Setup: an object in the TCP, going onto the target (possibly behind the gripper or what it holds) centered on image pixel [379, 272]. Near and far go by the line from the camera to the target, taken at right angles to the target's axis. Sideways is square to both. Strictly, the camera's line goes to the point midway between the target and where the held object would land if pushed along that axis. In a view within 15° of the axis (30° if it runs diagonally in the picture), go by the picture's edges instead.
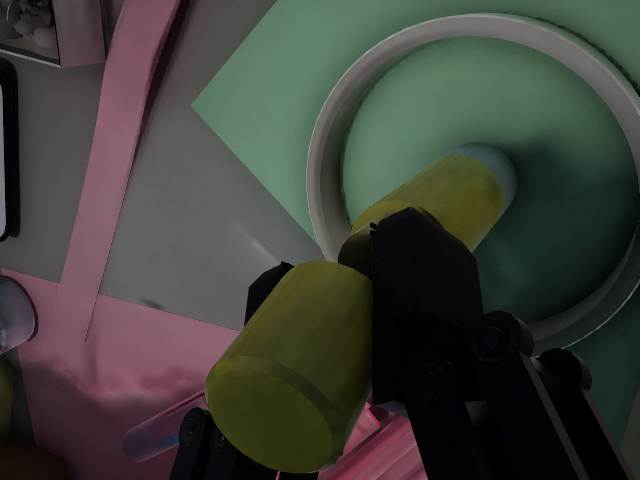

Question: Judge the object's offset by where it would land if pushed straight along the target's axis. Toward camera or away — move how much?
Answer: 3.3 mm toward the camera.
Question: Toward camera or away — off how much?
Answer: 3.3 mm away from the camera.
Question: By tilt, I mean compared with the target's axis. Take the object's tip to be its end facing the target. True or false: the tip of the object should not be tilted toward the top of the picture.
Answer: True
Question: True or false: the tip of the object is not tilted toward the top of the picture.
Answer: False
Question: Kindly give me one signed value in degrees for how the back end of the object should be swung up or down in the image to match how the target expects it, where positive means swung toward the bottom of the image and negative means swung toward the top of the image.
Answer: -10°
